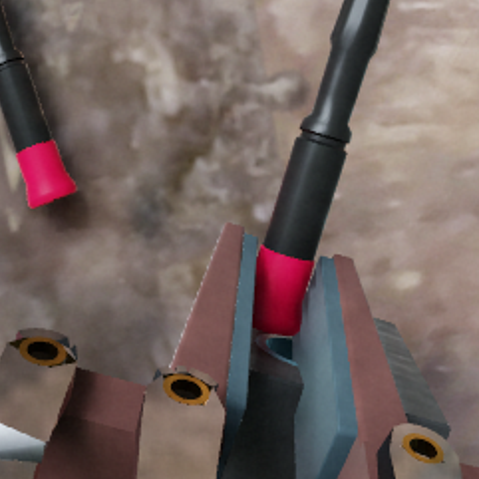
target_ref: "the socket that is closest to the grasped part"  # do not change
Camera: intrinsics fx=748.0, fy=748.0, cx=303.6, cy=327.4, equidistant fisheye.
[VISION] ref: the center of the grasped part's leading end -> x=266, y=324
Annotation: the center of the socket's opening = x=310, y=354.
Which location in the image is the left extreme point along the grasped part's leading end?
x=233, y=313

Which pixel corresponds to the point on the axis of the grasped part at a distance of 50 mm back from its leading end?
x=337, y=93

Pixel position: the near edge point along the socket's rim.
x=308, y=366

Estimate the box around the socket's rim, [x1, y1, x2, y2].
[265, 337, 354, 372]

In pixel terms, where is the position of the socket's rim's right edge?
x=354, y=367

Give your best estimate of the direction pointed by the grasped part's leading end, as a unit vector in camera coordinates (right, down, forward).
[-0.29, 0.93, 0.23]

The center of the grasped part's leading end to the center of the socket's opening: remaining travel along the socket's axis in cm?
0.4 cm

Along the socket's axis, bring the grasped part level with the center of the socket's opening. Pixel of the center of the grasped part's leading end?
x=261, y=340

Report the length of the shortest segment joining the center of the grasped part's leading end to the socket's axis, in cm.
1.1 cm
